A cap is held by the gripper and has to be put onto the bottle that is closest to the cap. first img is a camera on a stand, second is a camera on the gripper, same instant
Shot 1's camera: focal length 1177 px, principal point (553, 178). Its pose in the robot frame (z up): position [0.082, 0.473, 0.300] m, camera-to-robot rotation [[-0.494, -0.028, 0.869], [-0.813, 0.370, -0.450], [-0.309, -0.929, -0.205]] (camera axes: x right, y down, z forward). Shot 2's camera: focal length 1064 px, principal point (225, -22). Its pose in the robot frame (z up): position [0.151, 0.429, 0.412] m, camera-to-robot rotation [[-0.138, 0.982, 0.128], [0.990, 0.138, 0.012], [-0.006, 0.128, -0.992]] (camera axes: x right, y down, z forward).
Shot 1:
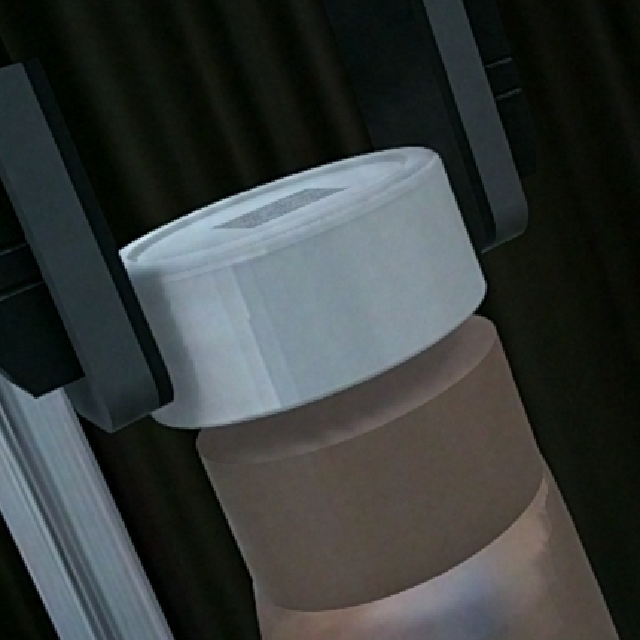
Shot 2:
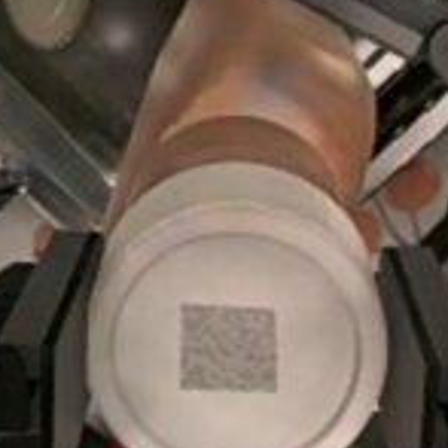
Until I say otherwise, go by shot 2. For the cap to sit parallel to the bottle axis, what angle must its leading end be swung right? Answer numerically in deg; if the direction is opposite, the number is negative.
-1
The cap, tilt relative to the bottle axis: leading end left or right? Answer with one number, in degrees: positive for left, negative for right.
-1
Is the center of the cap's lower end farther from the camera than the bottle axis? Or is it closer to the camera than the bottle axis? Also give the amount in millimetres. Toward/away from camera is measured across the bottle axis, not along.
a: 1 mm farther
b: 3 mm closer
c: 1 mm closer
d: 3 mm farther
d
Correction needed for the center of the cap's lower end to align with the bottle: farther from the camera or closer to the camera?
Closer
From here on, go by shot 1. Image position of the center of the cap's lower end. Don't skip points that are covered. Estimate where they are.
(322, 343)
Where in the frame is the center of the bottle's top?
(348, 380)
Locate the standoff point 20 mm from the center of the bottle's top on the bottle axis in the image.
(288, 224)
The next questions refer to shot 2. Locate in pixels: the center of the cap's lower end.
(235, 296)
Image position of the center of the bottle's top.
(235, 263)
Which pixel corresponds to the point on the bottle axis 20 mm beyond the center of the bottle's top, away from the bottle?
(236, 322)
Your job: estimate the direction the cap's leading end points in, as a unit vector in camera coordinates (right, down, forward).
[0.02, -0.13, 0.99]
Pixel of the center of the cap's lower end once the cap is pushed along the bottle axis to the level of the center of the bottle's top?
(235, 283)
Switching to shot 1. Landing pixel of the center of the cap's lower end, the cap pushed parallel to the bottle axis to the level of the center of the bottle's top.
(336, 377)
